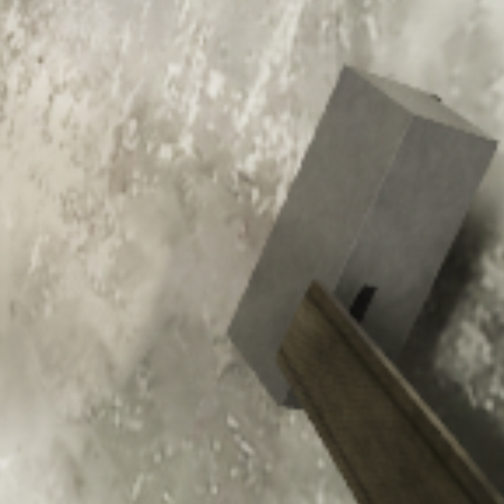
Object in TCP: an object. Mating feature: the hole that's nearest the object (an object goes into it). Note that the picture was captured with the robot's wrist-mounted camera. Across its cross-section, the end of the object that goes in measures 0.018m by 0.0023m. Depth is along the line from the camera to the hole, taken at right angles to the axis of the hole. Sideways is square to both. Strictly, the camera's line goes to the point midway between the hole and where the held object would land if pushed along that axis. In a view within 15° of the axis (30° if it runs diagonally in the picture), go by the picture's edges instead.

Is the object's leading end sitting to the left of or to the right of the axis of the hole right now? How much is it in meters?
0.006 m left
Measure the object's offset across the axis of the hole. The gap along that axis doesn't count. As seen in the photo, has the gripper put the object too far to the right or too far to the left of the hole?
It has put it too far to the left.
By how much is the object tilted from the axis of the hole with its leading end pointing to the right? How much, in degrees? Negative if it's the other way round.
3
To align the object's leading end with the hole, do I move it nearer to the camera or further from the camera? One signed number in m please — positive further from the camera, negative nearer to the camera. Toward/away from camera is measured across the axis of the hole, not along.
0.012
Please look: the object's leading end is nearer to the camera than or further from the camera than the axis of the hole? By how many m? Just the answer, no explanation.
0.012 m nearer
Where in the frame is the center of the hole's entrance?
[349, 330]
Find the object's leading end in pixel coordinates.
[297, 320]
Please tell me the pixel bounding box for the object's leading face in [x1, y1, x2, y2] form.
[276, 279, 321, 362]
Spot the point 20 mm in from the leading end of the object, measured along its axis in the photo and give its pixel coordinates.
[339, 381]
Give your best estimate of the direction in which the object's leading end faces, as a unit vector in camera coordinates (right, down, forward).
[-0.36, -0.39, 0.85]
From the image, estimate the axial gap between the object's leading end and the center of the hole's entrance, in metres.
0.002
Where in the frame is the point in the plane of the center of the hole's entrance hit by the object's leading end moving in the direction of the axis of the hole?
[292, 314]
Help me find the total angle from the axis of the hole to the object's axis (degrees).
3
